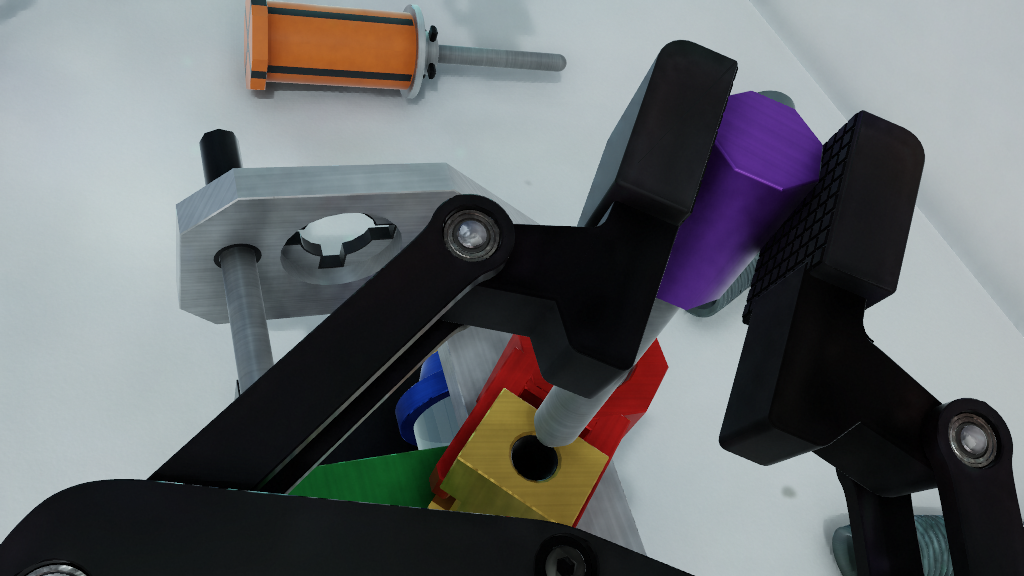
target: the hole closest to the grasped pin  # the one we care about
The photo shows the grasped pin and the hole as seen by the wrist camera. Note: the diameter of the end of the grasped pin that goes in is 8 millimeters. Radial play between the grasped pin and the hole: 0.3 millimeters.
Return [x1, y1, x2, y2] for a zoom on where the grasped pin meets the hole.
[460, 370, 630, 540]
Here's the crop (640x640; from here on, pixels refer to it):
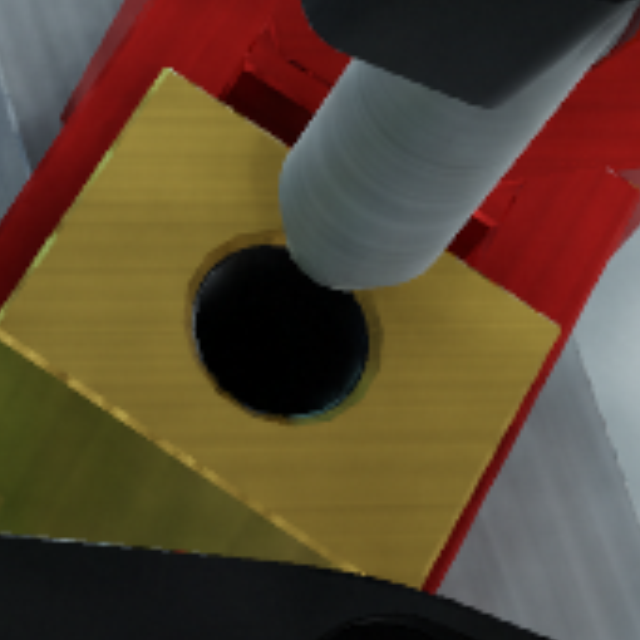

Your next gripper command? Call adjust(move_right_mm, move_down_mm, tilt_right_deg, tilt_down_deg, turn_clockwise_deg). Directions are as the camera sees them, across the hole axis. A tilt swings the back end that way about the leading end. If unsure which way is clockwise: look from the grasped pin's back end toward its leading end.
adjust(2.1, -2.5, 1, -2, 0)
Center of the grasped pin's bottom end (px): (338, 239)
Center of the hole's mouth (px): (283, 328)
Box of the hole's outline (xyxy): [197, 247, 367, 412]
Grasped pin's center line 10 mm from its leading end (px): (407, 144)
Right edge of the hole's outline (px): (369, 339)
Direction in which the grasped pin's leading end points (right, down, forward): [-0.27, 0.53, 0.80]
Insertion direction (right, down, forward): [-0.28, 0.55, 0.78]
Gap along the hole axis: 14.8 mm
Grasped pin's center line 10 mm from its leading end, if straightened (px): (411, 139)
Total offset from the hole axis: 3.3 mm
